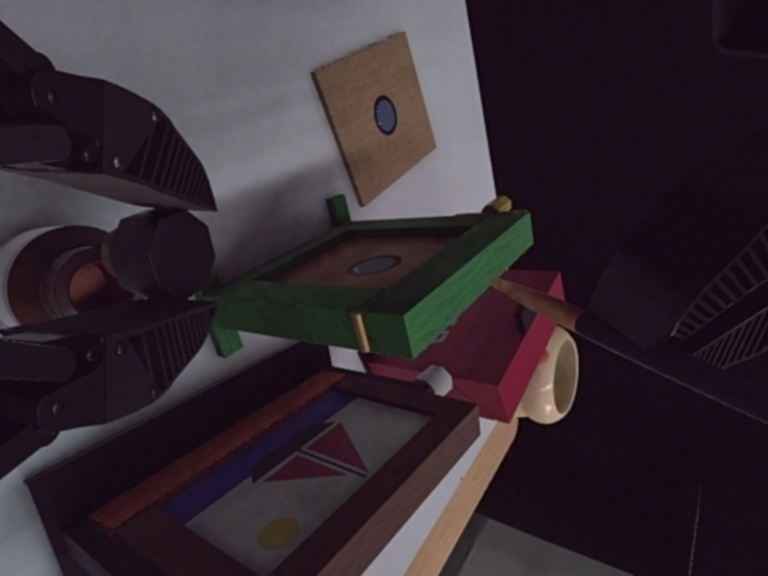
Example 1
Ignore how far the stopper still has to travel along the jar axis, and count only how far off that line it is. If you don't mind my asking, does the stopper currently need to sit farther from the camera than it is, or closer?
farther
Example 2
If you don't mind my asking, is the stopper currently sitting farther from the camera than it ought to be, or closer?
closer
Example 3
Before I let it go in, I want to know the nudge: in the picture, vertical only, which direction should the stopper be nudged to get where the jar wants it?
Down
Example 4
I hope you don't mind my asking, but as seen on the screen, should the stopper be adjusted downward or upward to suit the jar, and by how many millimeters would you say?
Downward, 14 mm
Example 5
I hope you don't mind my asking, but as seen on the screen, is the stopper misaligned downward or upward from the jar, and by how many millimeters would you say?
Upward, 14 mm
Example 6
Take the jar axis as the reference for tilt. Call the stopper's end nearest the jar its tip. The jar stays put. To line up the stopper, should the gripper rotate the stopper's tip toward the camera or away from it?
Rotate the tip 17° away from the camera.
